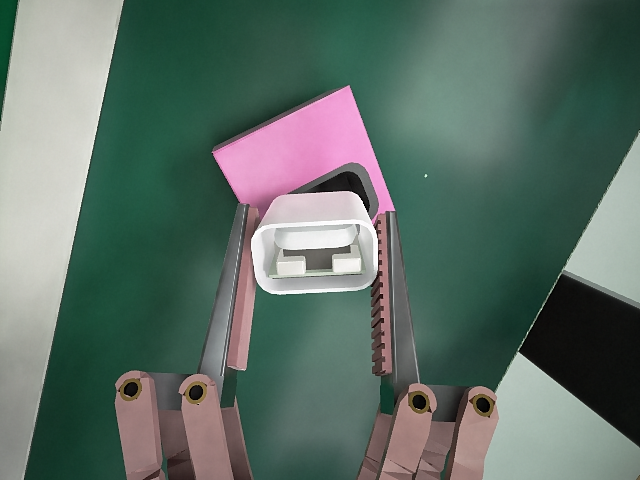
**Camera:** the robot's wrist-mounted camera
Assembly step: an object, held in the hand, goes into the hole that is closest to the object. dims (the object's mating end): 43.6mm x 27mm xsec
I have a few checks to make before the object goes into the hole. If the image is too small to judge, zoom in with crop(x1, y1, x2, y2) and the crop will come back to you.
crop(170, 130, 370, 330)
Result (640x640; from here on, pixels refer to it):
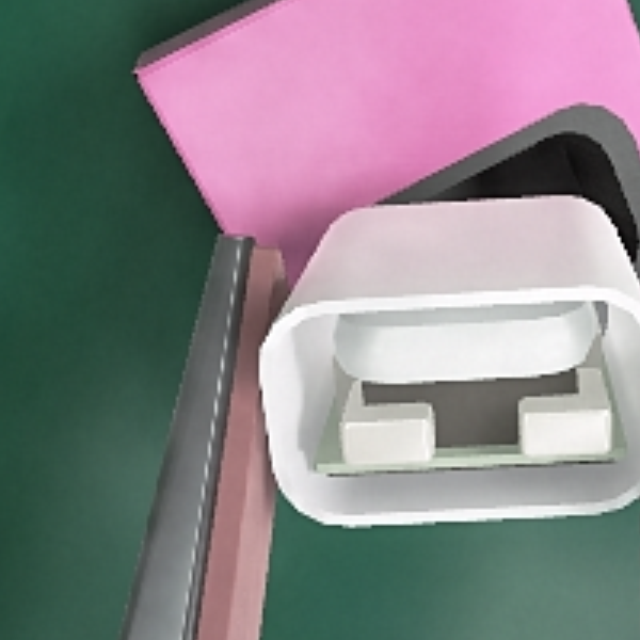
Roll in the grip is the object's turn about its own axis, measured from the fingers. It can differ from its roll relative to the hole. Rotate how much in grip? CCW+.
-6°
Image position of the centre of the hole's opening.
[504, 255]
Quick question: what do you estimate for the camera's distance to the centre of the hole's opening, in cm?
18.7 cm
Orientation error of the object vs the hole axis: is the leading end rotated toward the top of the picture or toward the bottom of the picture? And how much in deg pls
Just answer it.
2° up
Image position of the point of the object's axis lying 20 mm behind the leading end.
[468, 331]
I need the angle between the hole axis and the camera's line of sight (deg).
21
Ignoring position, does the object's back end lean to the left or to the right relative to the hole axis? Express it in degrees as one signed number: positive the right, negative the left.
-15
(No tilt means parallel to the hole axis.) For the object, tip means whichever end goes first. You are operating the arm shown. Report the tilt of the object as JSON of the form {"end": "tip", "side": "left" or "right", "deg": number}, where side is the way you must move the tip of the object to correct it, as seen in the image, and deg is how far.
{"end": "tip", "side": "left", "deg": 15}
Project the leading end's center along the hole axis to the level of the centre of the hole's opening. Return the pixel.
[442, 254]
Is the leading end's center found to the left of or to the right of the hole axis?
left
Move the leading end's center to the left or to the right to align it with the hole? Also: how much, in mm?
11 mm right
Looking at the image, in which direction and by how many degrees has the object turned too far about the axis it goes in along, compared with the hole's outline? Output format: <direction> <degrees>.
clockwise 21
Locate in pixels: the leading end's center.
[471, 285]
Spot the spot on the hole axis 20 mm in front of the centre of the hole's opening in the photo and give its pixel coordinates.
[540, 286]
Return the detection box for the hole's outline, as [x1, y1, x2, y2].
[363, 132, 638, 373]
